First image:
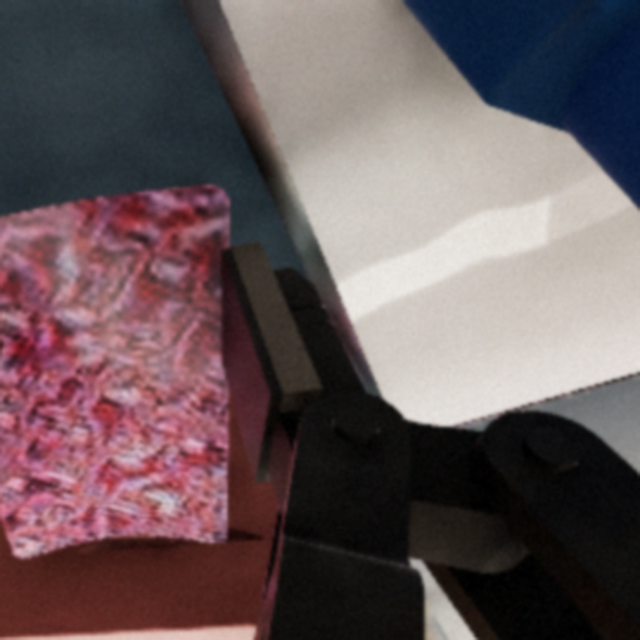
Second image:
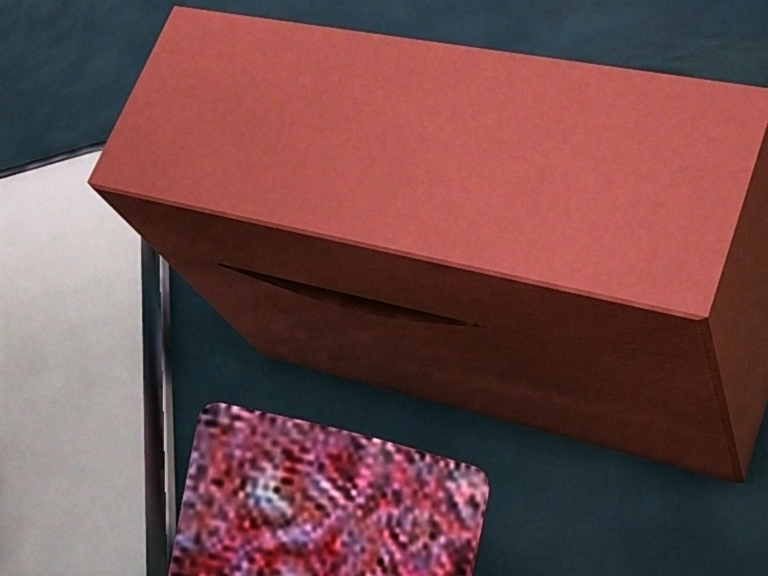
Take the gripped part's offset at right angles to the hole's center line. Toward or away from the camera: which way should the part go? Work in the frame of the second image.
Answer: Away from the camera

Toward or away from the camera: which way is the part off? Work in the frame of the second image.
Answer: Toward the camera

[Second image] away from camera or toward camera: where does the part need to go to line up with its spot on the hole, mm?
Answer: away from camera, 17.0 mm

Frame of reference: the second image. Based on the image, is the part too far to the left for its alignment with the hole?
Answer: No

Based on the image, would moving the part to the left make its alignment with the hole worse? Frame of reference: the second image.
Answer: No

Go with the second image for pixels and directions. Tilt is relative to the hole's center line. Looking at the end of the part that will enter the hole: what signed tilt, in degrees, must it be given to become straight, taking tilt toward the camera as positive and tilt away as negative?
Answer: -18°

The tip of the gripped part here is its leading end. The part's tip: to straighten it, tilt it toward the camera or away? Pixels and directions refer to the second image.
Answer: Away, by 18°.

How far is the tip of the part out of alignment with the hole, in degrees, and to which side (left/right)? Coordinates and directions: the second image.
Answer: 11 degrees, left
